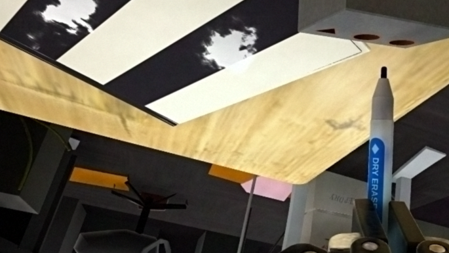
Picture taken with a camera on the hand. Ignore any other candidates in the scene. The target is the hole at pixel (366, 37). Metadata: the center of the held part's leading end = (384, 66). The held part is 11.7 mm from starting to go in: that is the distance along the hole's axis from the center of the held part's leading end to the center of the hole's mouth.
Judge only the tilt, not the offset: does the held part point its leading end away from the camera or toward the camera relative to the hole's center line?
away

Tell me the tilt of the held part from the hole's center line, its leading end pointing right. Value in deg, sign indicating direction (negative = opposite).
-1
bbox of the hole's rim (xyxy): [353, 34, 379, 40]
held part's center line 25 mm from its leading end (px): (381, 127)
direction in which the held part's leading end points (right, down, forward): [0.04, -1.00, 0.02]
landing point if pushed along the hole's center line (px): (385, 37)
